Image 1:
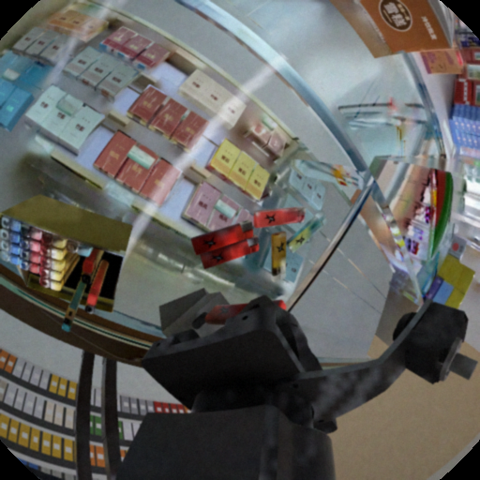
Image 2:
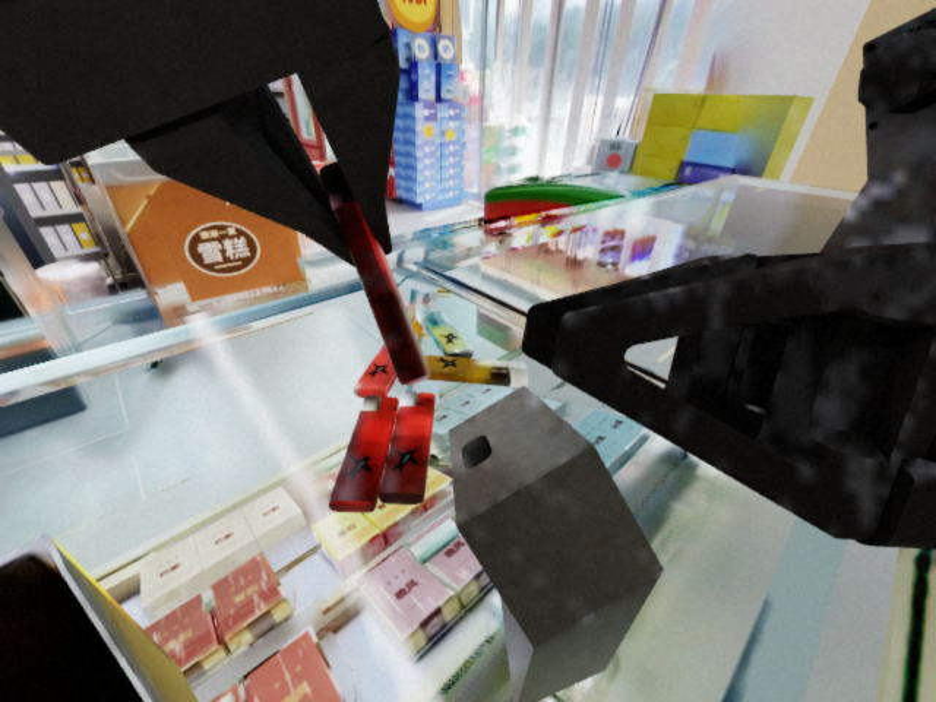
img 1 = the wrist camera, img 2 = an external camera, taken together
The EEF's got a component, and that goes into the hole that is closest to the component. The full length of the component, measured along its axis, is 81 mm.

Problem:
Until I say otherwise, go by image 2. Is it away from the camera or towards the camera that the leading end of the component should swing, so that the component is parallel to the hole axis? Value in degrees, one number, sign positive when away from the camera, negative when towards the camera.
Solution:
10.6
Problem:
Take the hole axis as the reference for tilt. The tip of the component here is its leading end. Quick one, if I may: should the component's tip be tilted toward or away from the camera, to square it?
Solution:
Away
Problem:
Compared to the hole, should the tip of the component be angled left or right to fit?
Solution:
Right.
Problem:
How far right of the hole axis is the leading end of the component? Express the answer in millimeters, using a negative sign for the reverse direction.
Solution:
-4.9
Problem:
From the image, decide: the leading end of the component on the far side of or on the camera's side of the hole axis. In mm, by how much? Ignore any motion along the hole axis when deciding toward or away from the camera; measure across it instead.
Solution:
5.4 mm to the far side
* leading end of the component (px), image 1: (212, 314)
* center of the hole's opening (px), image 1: (200, 320)
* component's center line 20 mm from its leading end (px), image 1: (225, 314)
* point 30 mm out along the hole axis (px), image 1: (211, 321)
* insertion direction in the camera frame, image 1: [-0.53, 0.29, 0.80]
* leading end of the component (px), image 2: (417, 381)
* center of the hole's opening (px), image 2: (475, 450)
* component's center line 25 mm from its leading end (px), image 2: (392, 317)
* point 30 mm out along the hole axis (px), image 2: (432, 379)
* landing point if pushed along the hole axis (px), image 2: (461, 453)
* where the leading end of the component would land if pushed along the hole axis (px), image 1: (200, 314)
